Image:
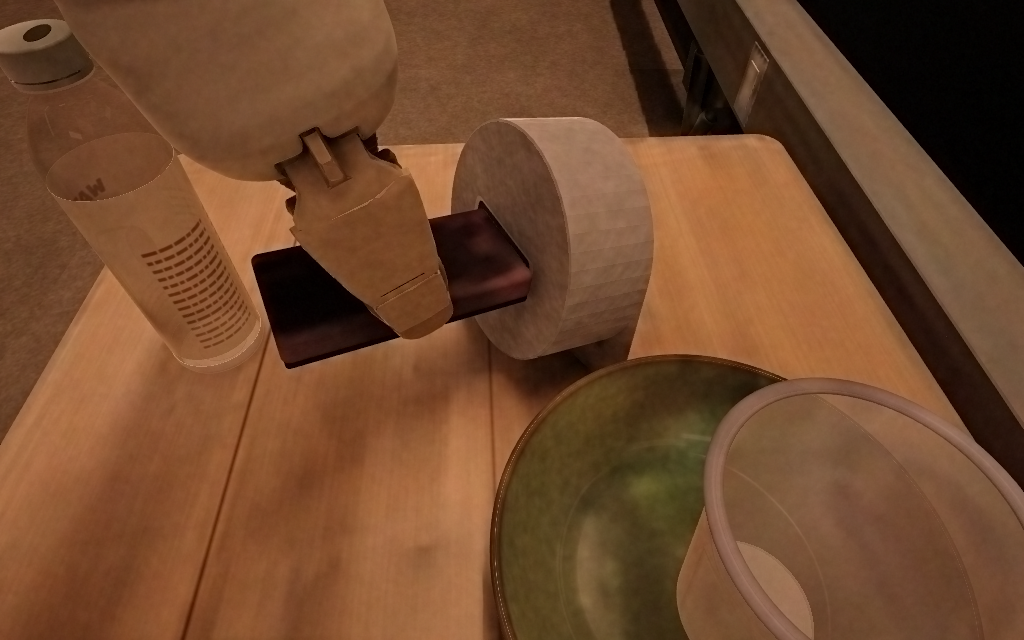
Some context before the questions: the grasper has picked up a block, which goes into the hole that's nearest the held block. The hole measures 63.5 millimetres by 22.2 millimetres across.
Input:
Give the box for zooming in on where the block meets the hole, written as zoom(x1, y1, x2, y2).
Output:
zoom(190, 50, 660, 520)
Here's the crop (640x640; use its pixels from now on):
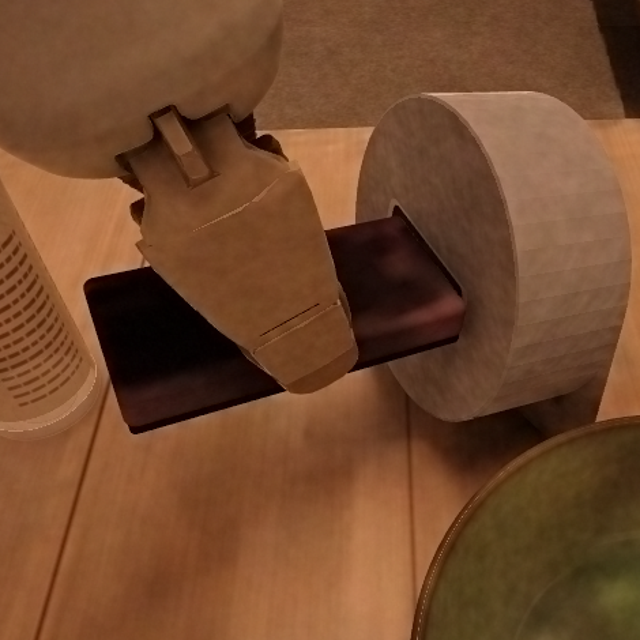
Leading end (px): (430, 275)
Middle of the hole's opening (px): (422, 265)
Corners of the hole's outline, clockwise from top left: (394, 201), (464, 291), (451, 333), (386, 242)
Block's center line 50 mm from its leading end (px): (317, 303)
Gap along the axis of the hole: 2 mm
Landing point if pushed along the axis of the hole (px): (434, 275)
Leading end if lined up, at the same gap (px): (418, 265)
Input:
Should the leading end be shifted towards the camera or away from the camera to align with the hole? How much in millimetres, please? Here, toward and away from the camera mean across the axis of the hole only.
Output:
Away, 9 mm
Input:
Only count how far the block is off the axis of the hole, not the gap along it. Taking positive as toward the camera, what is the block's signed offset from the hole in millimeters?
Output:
+9 mm
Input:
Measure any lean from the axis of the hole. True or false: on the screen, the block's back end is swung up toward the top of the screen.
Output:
False
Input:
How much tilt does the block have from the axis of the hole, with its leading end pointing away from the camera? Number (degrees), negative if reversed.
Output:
-4
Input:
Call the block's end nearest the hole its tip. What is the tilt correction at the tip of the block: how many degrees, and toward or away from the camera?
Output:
4° away from the camera
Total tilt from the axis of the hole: 6°
